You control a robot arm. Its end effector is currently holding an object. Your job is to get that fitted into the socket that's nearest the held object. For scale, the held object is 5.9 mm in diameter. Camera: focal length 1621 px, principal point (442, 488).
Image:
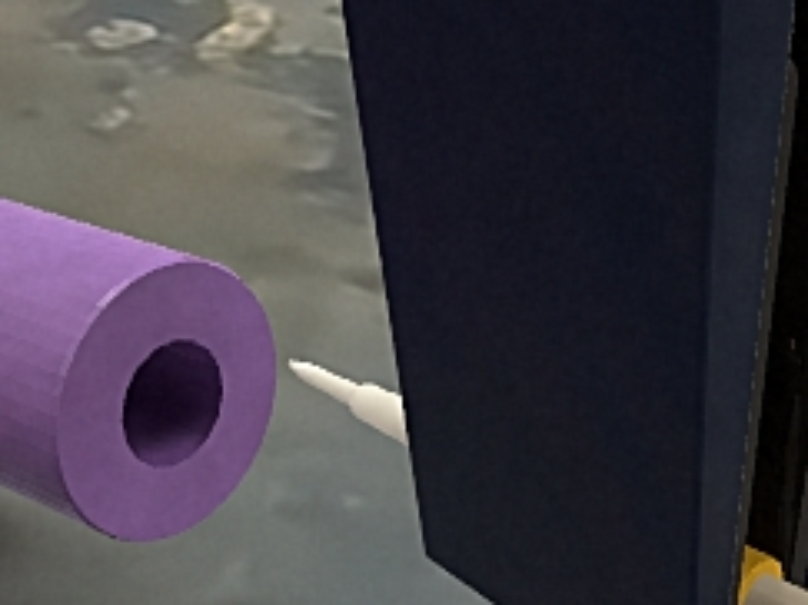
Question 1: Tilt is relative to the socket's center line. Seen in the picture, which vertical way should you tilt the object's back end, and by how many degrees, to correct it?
Up, 6°
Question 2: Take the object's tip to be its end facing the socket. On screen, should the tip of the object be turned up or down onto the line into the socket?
down
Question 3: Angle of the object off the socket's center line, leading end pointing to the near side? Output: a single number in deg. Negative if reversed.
-4
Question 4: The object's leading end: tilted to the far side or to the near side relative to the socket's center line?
far side
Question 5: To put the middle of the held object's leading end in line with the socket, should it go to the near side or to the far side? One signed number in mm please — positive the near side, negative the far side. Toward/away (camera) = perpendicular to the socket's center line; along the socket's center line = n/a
6.2
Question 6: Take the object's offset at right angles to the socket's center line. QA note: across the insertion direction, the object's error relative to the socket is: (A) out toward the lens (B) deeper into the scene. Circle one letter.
B
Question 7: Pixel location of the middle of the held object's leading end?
(291, 364)
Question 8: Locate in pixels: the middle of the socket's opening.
(173, 404)
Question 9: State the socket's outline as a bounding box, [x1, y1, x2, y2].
[122, 340, 222, 467]
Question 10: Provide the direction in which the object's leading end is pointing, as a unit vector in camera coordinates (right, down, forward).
[-0.70, -0.37, 0.62]
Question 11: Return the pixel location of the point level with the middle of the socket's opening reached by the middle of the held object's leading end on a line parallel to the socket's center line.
(244, 348)
